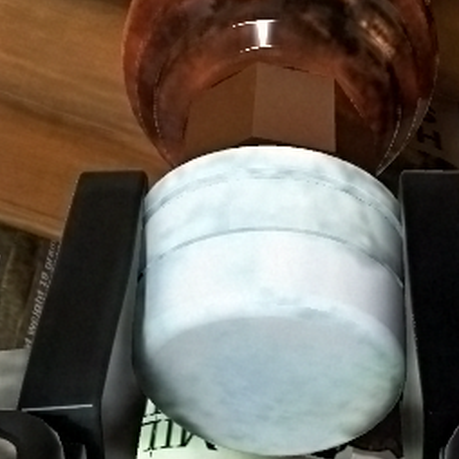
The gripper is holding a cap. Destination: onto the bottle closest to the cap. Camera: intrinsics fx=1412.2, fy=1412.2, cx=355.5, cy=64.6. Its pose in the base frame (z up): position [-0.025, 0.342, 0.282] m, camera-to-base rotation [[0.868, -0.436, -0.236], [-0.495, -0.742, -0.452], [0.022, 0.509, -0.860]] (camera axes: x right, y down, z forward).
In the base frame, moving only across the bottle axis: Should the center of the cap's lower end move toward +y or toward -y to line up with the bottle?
-y
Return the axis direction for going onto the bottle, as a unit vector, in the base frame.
[0.00, 0.00, -1.00]
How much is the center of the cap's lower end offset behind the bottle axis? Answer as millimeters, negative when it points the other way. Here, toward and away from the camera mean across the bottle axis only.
-4.0
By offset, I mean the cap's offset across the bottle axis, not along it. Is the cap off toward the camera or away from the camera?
toward the camera
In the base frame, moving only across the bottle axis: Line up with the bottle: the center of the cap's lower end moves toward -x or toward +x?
-x
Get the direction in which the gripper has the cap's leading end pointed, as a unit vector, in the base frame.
[0.11, 0.19, -0.98]
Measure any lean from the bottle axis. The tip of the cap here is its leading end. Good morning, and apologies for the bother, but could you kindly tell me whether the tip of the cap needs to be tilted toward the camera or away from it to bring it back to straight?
Away
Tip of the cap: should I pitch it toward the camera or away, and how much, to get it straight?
Away, 13°
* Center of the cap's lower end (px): (273, 233)
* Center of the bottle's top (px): (271, 224)
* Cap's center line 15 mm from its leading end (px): (269, 348)
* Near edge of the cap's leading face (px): (278, 139)
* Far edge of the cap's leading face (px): (269, 316)
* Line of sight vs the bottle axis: 37°
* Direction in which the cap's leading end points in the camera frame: [-0.02, -0.69, 0.73]
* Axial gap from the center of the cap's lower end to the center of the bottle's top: 6.9 mm
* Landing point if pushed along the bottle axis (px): (275, 196)
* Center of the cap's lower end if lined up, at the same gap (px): (270, 262)
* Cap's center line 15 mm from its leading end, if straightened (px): (269, 325)
